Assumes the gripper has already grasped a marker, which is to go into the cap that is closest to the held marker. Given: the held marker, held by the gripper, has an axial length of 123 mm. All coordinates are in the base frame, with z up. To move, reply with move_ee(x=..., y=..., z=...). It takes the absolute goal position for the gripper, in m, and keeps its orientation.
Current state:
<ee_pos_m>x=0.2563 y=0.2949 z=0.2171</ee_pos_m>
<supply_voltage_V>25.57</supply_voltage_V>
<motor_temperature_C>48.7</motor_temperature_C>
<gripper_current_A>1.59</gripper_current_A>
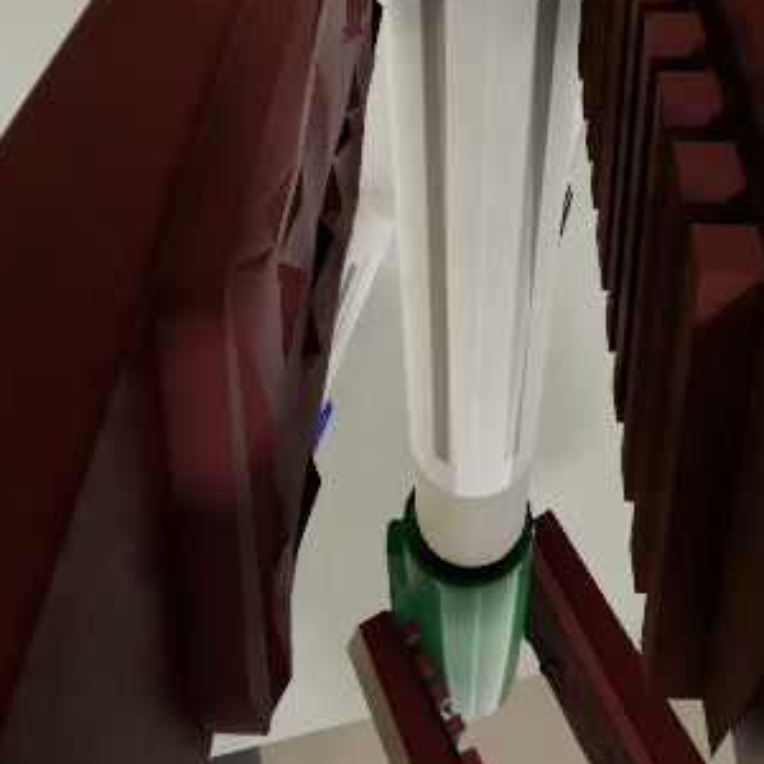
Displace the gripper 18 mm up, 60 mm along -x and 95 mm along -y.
move_ee(x=0.1963, y=0.1999, z=0.2351)
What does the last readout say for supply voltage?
25.57 V
